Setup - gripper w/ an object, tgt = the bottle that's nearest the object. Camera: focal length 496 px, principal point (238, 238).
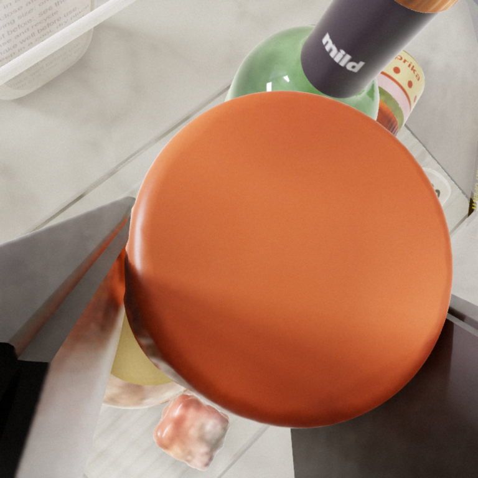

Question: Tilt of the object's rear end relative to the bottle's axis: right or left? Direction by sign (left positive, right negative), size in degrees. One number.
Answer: -1

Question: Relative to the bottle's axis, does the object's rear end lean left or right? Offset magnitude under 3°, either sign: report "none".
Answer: none

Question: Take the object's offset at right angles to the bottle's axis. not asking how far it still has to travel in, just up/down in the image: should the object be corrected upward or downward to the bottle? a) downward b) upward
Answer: a

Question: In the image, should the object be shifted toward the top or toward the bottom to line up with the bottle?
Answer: Toward the bottom

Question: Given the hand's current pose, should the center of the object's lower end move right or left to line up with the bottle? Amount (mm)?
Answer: left, 7.4 mm

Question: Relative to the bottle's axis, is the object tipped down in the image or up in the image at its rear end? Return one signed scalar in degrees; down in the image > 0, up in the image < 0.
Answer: -1

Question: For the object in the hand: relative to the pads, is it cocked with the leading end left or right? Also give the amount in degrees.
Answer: left, 1°
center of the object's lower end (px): (234, 283)
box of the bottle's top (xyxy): [81, 245, 221, 385]
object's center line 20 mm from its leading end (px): (299, 249)
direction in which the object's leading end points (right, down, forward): [-0.23, 0.20, 0.95]

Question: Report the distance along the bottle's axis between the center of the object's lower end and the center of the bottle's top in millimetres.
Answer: Hard to tell when looking along the axis: roughly 20 to 31 mm. A look from the side would help.
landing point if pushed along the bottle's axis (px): (203, 297)
